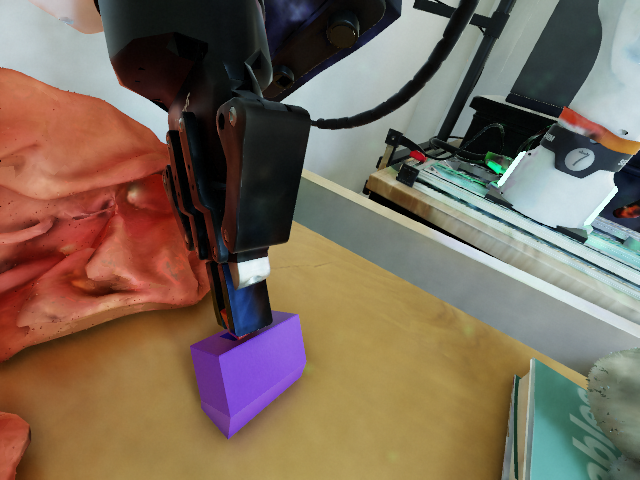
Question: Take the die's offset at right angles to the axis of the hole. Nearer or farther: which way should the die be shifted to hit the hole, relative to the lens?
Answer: Farther

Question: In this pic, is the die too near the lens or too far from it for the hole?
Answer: Too near

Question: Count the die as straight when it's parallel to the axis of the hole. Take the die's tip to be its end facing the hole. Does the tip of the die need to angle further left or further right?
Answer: Further left

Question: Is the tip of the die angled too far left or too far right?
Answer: Too far right

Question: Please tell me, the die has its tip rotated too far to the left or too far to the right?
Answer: Too far to the right.

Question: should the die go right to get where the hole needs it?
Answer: no

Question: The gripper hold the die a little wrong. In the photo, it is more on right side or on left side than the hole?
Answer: Right side

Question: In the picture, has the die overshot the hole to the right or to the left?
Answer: It has overshot to the right.

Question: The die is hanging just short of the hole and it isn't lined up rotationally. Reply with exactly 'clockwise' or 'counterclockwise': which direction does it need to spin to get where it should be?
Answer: counterclockwise

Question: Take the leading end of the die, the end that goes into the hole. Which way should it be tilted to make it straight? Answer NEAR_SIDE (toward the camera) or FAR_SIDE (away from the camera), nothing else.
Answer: NEAR_SIDE

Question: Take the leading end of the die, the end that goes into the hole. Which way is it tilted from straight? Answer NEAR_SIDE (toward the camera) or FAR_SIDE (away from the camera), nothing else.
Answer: FAR_SIDE
